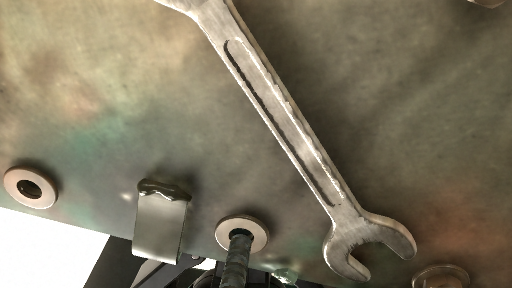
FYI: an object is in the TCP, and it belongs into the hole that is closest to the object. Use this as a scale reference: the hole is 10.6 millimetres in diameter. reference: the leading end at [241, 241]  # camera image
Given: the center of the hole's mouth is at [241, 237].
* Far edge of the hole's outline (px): [239, 245]
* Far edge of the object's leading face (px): [239, 250]
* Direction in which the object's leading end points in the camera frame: [0.09, -0.42, 0.90]
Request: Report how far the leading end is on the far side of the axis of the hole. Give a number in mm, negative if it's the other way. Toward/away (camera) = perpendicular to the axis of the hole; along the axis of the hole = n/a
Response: -2.2
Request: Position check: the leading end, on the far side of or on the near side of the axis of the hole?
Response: Near side
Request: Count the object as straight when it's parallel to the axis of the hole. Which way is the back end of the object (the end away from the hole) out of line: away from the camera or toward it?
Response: Toward it
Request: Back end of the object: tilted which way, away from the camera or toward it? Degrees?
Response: Toward the camera, 10°
